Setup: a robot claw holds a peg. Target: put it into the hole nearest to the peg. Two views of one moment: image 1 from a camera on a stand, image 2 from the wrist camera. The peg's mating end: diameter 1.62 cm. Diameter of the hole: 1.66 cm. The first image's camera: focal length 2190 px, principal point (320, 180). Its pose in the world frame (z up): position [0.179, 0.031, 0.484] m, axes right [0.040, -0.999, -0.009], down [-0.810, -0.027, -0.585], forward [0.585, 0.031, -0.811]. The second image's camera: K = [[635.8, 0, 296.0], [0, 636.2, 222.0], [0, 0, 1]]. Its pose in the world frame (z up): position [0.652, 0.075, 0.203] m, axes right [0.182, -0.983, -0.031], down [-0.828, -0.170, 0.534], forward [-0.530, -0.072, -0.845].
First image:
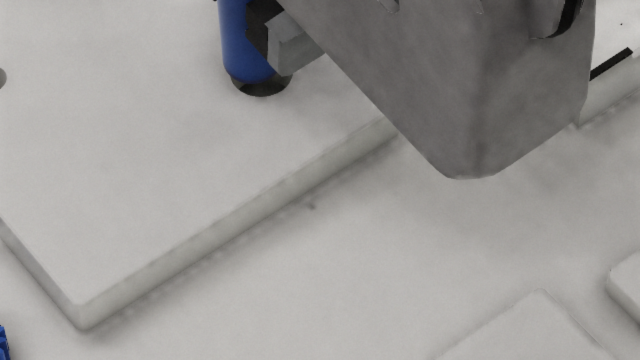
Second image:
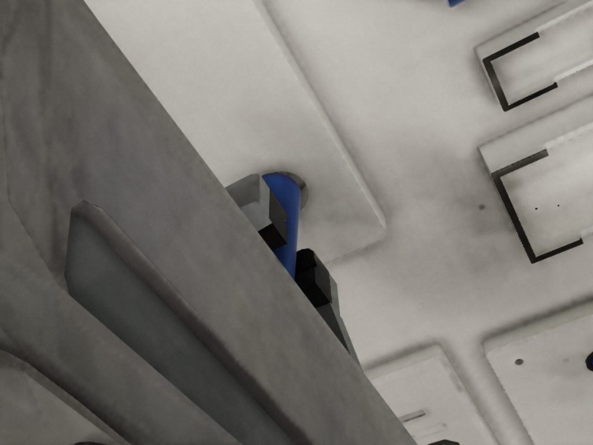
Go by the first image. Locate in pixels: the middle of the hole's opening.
(261, 71)
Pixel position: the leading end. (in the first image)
(252, 59)
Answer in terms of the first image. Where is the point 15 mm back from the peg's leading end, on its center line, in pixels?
(250, 29)
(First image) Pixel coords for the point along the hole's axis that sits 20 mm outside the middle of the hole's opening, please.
(259, 24)
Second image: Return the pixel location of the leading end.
(276, 192)
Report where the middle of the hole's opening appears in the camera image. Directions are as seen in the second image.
(282, 194)
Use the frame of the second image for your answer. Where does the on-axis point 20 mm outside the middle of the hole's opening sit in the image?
(279, 227)
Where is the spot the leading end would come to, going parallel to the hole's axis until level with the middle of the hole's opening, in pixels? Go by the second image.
(276, 187)
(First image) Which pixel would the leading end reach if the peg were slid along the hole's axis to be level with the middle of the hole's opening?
(252, 65)
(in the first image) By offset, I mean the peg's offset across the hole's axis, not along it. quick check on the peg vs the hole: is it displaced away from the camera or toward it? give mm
away from the camera, 2.3 mm
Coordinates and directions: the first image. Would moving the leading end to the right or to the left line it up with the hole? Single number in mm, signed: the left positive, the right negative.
-2.2
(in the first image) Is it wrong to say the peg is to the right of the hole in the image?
Yes
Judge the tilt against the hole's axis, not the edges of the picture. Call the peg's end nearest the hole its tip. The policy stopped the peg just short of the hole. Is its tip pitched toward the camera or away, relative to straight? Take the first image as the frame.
Its tip is pitched away from the camera.
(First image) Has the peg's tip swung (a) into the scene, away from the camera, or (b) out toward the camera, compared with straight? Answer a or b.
a
